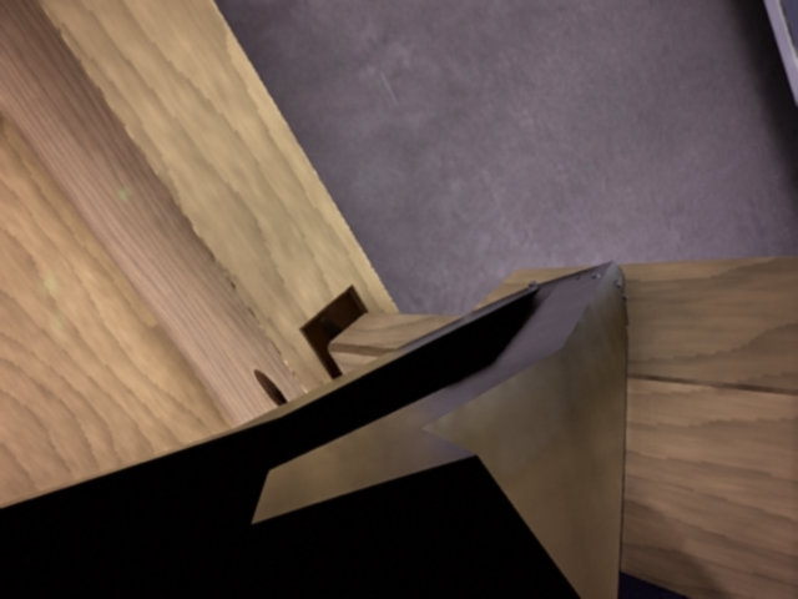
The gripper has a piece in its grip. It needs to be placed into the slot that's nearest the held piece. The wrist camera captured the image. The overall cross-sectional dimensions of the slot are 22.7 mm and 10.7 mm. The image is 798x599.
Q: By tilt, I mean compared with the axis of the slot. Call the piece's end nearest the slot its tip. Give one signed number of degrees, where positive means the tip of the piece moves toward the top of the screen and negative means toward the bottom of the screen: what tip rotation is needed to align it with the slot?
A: 2
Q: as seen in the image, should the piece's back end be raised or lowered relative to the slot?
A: it should be lowered.
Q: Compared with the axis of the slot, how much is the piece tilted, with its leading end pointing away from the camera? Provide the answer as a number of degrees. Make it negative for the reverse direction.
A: 1
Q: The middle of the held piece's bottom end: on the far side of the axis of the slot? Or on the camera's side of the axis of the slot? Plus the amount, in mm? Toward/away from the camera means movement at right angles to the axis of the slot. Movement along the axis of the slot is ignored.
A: far side, 2.3 mm
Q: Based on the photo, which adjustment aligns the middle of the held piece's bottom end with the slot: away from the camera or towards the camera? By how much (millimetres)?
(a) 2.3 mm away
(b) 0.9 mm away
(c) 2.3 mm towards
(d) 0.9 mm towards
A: c
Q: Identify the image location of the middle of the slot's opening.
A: [362, 363]
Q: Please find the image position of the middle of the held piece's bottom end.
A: [378, 380]
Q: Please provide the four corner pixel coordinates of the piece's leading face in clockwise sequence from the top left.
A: [322, 345], [366, 309], [429, 412], [389, 450]
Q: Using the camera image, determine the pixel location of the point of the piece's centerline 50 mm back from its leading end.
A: [608, 418]
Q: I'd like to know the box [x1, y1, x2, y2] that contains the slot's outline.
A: [301, 287, 417, 437]
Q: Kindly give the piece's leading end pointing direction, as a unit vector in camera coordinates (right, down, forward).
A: [-0.54, 0.00, 0.84]
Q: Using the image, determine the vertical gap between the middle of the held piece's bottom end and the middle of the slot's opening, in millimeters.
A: 2.3 mm
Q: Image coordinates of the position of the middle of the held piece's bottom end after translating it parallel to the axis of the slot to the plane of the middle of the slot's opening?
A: [370, 378]
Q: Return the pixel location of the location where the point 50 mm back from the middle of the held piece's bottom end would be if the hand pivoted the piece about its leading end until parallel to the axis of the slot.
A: [611, 438]
